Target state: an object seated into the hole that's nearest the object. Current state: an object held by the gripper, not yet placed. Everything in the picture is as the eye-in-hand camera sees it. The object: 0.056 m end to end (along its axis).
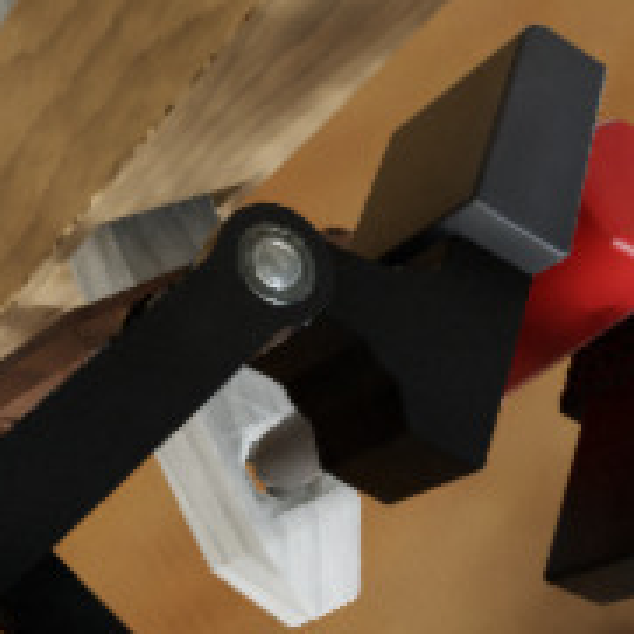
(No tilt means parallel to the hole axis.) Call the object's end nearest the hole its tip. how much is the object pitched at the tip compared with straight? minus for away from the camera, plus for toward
+7.6°
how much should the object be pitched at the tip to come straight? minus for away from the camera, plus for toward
-7.6°
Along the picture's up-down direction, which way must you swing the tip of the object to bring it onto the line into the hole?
Upward
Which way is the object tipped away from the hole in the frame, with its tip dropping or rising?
dropping
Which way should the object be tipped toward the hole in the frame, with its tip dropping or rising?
rising
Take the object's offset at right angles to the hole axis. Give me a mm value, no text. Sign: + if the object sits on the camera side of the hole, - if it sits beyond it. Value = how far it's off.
4.7
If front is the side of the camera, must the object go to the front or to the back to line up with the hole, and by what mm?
To the back, 4.7 mm.
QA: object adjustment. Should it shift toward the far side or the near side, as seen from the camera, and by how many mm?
Far side, 4.7 mm
